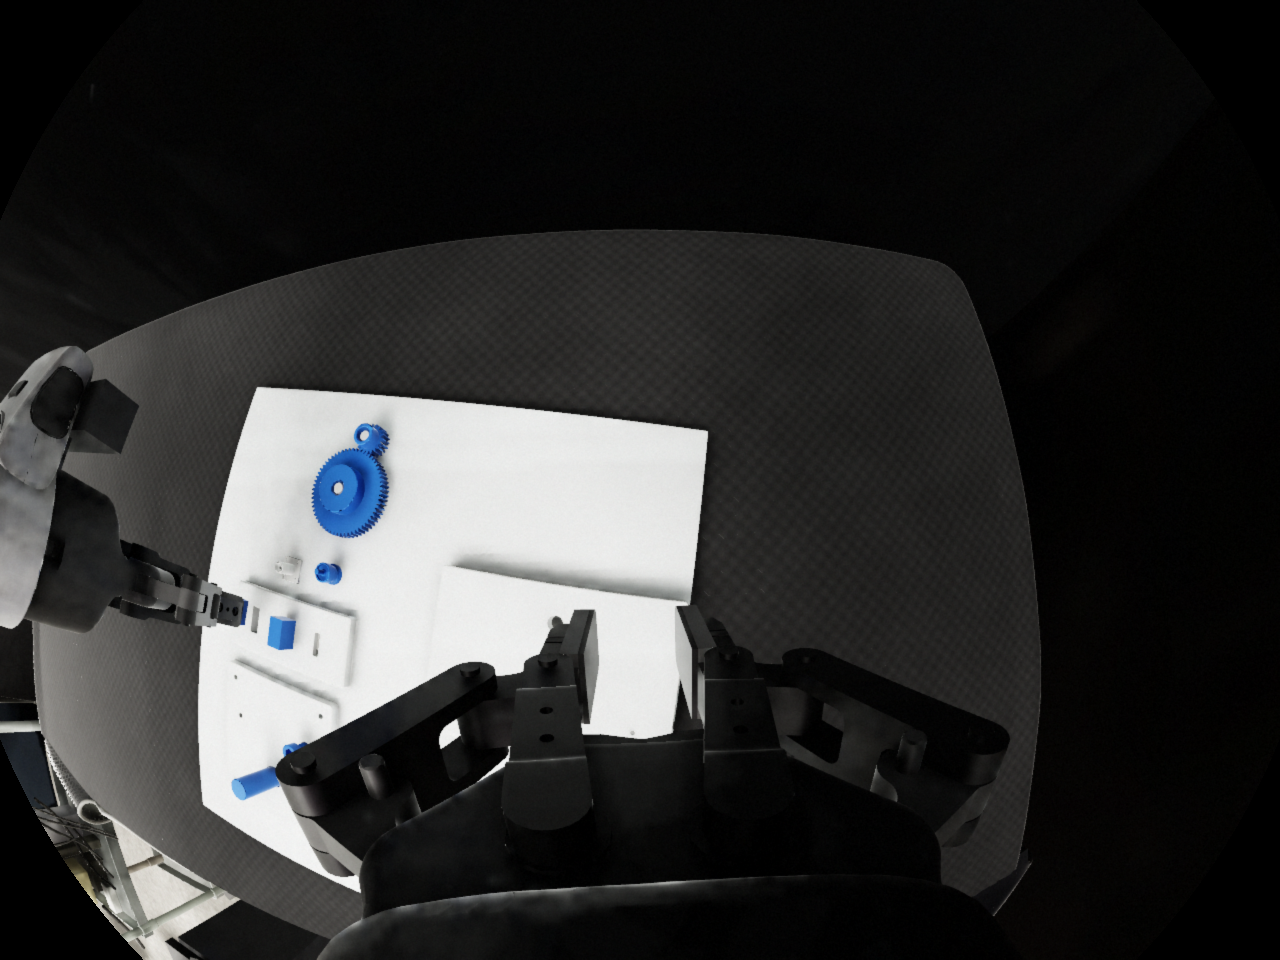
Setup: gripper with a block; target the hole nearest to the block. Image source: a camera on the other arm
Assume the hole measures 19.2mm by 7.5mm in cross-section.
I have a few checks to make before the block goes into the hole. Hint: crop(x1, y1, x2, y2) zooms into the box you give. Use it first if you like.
crop(190, 550, 290, 650)
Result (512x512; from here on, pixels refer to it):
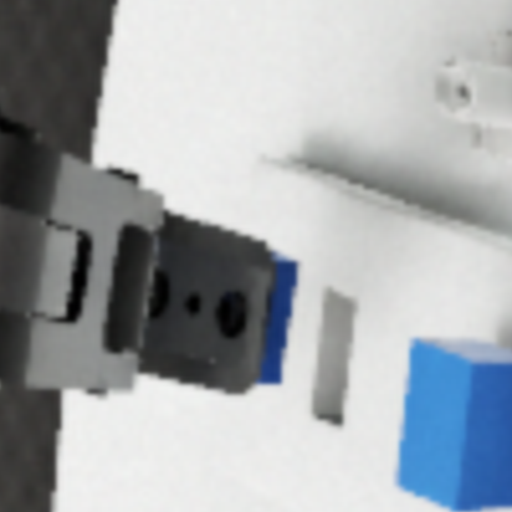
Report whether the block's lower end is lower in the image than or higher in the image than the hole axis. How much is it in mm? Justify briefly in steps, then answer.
Leading end at [275, 315], hole at [332, 358]
Gap along the axis ≈ 9.9 mm
Pushed straight in, it lands at [320, 318]
Its miss has a component of 39.1 px up in the image
Scale that way ≈ 6.83 px/mm
Offset = 39.1 / 6.83 = 5.7 mm
Answer: 5.7 mm higher
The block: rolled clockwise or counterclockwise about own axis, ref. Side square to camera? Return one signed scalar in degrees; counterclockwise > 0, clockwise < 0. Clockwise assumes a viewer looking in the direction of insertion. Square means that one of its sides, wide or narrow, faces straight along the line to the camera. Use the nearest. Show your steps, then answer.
Across its leading end, its midline runs from [266, 376] to [286, 254]
Square to the camera, that would run from [278, 380] to [274, 251]
So it's rolled about 16° clockwise
Answer: -16
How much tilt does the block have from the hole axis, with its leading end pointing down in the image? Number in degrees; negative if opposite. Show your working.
Leading end at [275, 315]
10 mm back along its center line: [230, 313]
If it were straight, that would be at [229, 313]
The difference has a component of 0.4 px down in the image
At about 7.13 px/mm, that's 0.4 / 7.13 = 0.1 mm
Its tail end leans asin(0.1 / 10) = 1° that way, so its leading end points up in the image
Answer: -1
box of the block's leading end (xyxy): [252, 247, 300, 384]
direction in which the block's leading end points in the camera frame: [-0.03, 0.25, 0.97]
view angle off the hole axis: 45°
